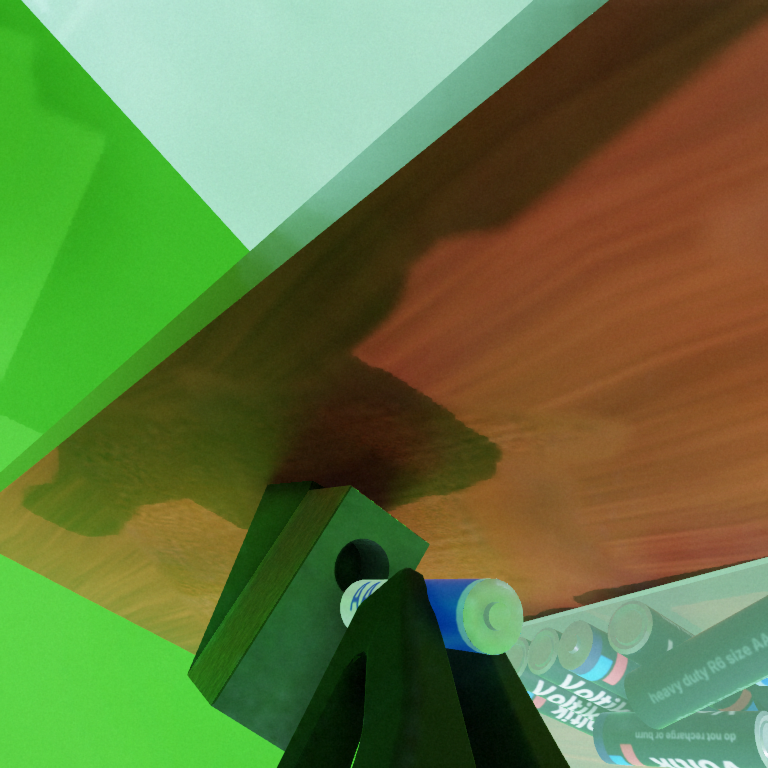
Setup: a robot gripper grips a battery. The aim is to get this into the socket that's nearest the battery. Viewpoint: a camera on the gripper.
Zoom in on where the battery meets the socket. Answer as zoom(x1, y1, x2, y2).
zoom(270, 490, 510, 730)
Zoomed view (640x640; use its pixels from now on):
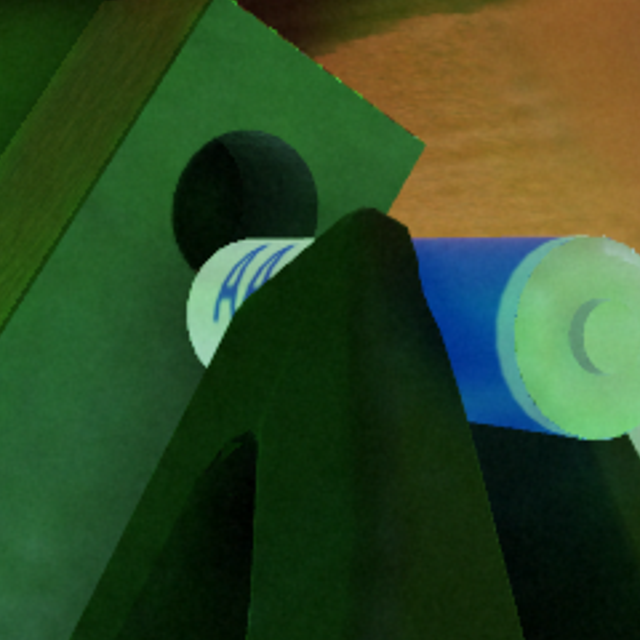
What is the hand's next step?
Swing the battery's tail end 5° down in the image, pivoting on its leading end. Move the battery 7.3 mm up in the image and 3.6 mm away from the camera. Then slide it straight in.
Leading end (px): (249, 312)
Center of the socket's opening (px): (246, 210)
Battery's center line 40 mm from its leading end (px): (555, 333)
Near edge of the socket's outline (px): (173, 193)
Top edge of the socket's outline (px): (263, 131)
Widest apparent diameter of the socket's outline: 164 px
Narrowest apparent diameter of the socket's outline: 146 px
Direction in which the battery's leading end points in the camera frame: [-0.44, 0.24, 0.86]
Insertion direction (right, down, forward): [-0.40, 0.17, 0.90]
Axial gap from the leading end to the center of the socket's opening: 13.8 mm
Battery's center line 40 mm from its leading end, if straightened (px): (526, 394)
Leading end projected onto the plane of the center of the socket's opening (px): (184, 293)
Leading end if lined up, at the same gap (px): (315, 221)
